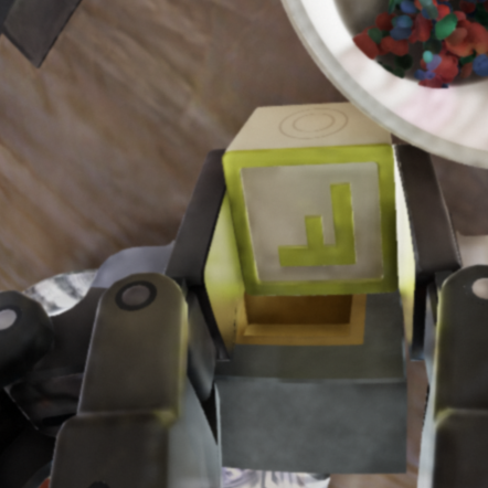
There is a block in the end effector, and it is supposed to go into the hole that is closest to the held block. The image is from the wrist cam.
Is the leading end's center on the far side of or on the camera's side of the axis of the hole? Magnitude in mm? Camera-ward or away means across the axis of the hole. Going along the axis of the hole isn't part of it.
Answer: Camera's side, 3 mm
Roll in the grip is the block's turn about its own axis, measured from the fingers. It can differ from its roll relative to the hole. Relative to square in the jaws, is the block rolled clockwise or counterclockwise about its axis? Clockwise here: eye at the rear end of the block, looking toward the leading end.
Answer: Clockwise
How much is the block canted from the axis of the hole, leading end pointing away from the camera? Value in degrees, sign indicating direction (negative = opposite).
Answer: +6
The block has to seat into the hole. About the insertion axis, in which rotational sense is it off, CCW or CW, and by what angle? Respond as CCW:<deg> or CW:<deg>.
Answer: CCW:2
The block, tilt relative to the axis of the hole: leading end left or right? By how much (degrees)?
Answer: 0 degrees
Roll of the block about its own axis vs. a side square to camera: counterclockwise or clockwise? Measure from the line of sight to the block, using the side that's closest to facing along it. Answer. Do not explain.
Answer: Clockwise
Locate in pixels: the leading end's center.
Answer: [326, 253]
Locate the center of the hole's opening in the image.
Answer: [286, 297]
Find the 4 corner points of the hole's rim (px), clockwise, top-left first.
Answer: [239, 266], [356, 265], [348, 336], [201, 333]
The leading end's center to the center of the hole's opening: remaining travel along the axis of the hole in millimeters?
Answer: 11 mm
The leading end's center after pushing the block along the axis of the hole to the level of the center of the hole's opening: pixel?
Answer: [330, 300]
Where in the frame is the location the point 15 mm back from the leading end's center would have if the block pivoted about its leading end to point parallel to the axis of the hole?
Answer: [320, 186]
